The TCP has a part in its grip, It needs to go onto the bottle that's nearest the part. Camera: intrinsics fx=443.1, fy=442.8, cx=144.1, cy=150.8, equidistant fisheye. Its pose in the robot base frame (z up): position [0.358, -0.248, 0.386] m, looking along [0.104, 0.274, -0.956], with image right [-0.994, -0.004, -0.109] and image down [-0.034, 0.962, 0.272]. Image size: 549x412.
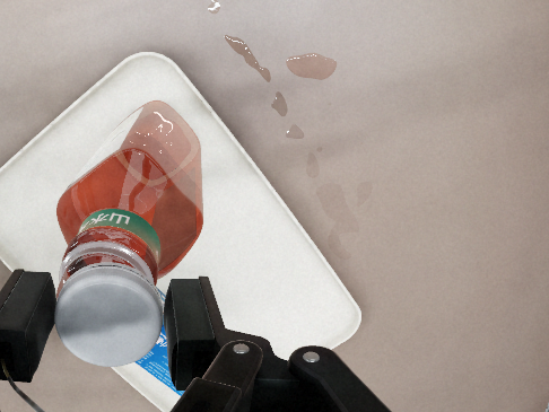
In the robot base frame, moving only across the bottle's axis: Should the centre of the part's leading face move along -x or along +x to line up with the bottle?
+x
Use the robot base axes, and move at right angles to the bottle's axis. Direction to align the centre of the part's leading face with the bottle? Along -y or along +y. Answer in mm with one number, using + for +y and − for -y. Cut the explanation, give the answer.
+1.9
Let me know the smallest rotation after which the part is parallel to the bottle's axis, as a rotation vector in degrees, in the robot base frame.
[-9, 6, 0]
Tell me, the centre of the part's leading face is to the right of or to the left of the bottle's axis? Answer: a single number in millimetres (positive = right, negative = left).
+4.8
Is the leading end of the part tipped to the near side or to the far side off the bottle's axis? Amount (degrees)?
11° to the far side
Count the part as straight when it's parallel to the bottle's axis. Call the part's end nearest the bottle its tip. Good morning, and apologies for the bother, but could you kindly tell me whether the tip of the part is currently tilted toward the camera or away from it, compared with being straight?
Away
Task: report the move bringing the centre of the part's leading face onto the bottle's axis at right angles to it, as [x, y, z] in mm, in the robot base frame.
[5.5, 1.9, 0.0]
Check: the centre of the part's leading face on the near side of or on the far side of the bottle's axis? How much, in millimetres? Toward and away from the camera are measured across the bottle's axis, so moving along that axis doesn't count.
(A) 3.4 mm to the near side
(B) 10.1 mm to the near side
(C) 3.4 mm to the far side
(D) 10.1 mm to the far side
A
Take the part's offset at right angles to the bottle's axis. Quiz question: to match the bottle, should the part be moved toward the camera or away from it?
Away from it
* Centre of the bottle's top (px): [99, 303]
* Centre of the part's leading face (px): [109, 310]
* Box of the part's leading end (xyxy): [57, 262, 162, 353]
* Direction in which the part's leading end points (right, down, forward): [0.00, -0.12, 0.99]
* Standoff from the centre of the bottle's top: 6.7 mm
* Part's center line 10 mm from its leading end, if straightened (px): [105, 326]
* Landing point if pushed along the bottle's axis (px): [112, 300]
